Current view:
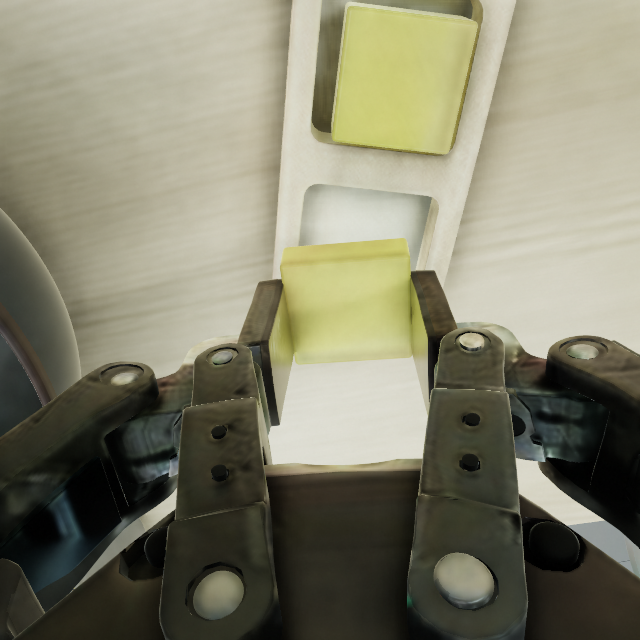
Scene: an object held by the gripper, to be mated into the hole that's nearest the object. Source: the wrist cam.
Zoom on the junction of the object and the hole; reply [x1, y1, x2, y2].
[200, 90, 540, 430]
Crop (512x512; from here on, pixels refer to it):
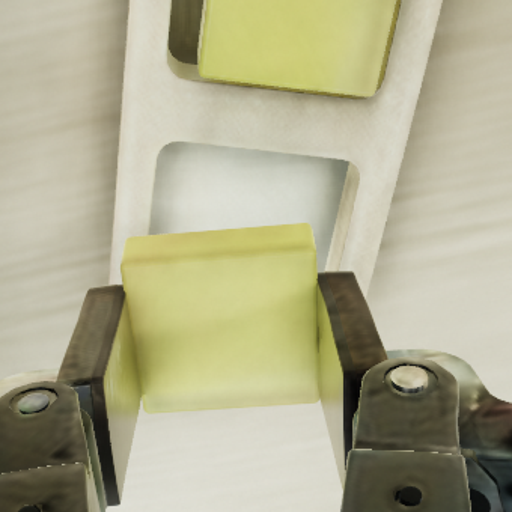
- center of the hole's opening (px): (245, 244)
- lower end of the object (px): (224, 305)
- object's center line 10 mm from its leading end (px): (224, 335)
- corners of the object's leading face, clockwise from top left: (124, 234), (311, 219), (315, 370), (147, 381)
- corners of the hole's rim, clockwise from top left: (157, 138), (364, 161), (323, 337), (139, 318)
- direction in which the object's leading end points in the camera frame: [0.04, -0.56, 0.83]
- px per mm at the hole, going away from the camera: 4.5
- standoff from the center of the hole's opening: 20.2 mm
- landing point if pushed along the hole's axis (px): (220, 257)
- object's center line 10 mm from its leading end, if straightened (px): (226, 333)
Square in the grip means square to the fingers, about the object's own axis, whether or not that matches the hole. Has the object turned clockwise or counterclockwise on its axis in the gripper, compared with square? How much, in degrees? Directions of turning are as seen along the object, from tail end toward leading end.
counterclockwise, 1 degree
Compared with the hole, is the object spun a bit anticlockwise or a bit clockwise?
anticlockwise
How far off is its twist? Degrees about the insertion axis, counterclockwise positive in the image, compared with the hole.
+12
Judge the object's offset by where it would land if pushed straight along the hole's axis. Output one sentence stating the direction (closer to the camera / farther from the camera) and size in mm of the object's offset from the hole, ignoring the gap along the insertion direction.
The object is 2.4 mm farther from the camera.
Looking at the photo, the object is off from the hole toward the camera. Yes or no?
No
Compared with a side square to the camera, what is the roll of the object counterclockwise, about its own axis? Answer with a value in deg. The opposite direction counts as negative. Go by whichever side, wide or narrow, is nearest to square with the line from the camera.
4
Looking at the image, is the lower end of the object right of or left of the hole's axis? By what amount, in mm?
left, 5.3 mm
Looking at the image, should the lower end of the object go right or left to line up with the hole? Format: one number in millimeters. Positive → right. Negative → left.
5.3
